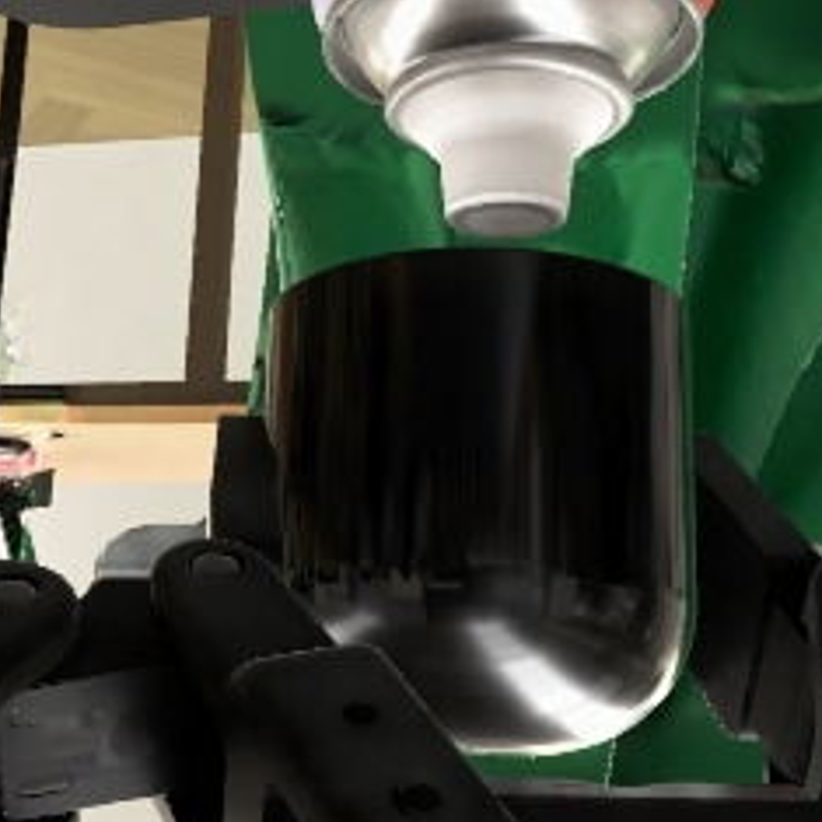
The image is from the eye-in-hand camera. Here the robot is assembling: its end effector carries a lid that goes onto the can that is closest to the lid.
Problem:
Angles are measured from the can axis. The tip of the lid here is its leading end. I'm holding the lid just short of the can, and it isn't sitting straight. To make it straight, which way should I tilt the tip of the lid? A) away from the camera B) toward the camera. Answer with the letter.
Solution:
B
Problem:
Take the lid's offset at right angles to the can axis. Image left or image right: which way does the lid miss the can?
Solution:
Image left
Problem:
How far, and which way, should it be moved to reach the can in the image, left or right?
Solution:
3.9 mm right
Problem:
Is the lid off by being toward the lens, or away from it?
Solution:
Away from the lens, 3.5 mm.
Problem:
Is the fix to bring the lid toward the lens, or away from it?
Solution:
Toward the lens, 3.5 mm.
